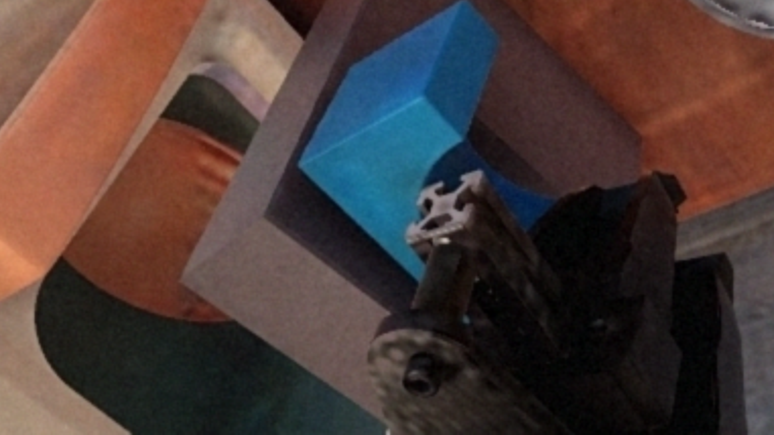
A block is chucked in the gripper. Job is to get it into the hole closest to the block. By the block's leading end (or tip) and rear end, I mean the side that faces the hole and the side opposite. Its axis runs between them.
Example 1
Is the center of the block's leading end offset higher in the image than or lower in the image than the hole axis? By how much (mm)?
0.1 mm lower
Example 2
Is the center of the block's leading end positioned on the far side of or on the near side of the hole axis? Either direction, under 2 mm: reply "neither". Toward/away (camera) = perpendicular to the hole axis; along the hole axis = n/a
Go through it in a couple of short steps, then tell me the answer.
Leading end at x=432, y=222, hole at x=492, y=182
Gap along the axis ≈ 4.8 mm
Pushed straight in, it lands at x=415, y=234
Its miss has a component of 92.1 px to the near side
Scale that way ≈ 2.76 px/mm
Offset = 92.1 / 2.76 = 33.4 mm
Answer: Near side
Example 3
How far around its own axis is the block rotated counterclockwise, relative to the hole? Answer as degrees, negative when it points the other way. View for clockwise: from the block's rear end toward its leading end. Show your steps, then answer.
Across its leading end, its midline runs from x=323, y=112 to x=528, y=318
Matched to the hole, that would run from x=322, y=115 to x=528, y=315
So it's rolled about 2° clockwise
Answer: -2
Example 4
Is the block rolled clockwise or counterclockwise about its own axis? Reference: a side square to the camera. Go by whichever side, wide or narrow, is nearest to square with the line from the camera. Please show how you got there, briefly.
Across its leading end, its midline runs from x=323, y=112 to x=528, y=318
Square to the camera, that would run from x=368, y=78 to x=498, y=369
So it's rolled about 32° counterclockwise
Answer: Counterclockwise
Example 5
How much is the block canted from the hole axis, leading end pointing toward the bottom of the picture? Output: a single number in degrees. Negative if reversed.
-7
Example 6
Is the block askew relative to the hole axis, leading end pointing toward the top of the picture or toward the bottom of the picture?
Up
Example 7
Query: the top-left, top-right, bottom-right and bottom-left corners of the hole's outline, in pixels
x=403, y=51, x=589, y=218, x=582, y=314, x=371, y=137
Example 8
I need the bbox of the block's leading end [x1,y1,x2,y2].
[294, 66, 540, 376]
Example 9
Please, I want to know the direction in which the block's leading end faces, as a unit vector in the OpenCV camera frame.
[-0.77, 0.37, 0.52]
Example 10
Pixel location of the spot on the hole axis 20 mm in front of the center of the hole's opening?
x=560, y=138
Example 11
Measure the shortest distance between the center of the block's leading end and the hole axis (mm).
33.3
